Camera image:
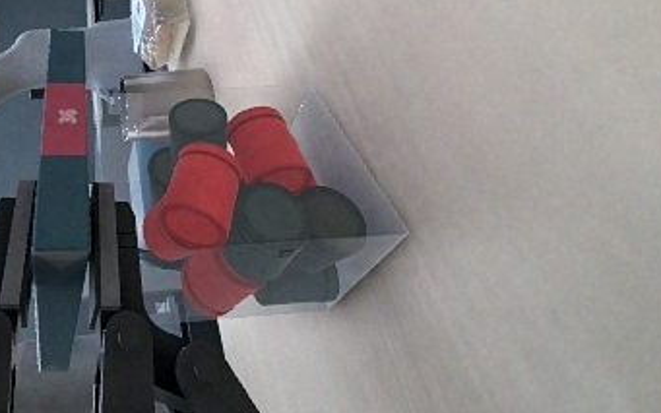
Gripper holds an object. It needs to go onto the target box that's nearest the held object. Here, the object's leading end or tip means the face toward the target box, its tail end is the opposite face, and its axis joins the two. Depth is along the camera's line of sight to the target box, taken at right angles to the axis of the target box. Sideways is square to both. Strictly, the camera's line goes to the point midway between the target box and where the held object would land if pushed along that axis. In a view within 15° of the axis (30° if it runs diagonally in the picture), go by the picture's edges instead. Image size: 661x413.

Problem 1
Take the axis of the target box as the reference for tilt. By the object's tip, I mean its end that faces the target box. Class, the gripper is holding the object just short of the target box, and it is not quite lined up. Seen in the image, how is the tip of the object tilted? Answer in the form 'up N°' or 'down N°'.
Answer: down 4°
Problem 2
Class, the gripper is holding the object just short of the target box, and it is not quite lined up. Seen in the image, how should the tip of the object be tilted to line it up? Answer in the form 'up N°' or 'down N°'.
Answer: up 4°
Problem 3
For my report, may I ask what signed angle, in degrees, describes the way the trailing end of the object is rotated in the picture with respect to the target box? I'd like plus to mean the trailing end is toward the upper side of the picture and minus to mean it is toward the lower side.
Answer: +4°
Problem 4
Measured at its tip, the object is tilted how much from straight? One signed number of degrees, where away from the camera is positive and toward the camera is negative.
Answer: +4°
